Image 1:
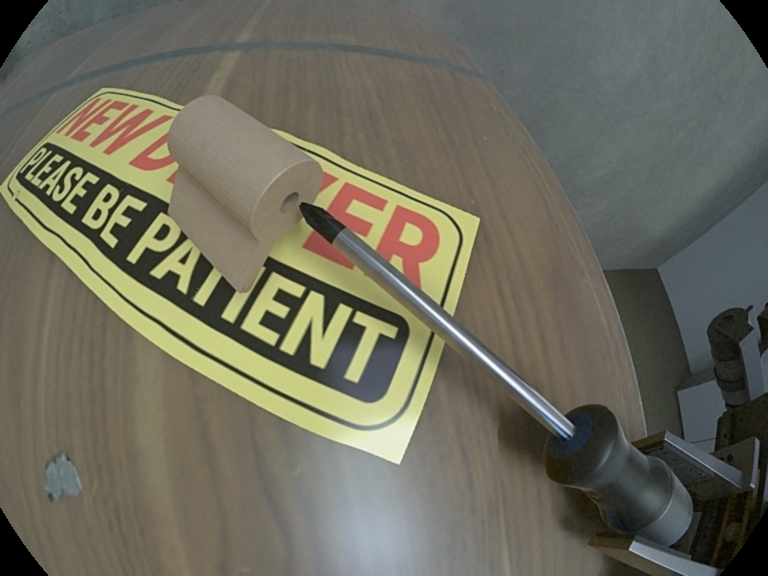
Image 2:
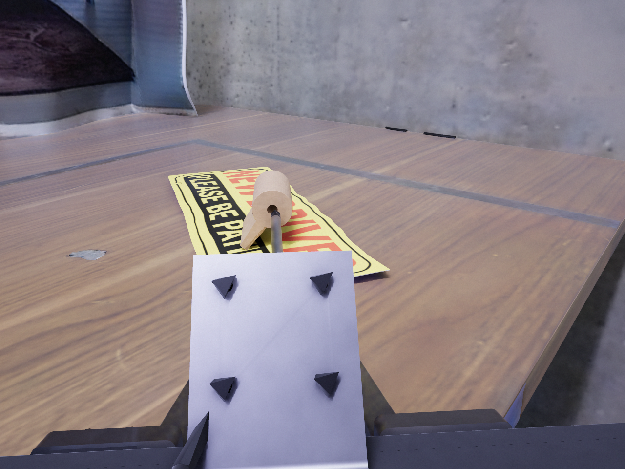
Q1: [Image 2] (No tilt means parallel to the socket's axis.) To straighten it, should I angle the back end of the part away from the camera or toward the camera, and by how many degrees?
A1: Toward the camera, 3 degrees
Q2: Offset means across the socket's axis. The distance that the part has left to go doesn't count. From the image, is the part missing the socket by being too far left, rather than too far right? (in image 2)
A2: No
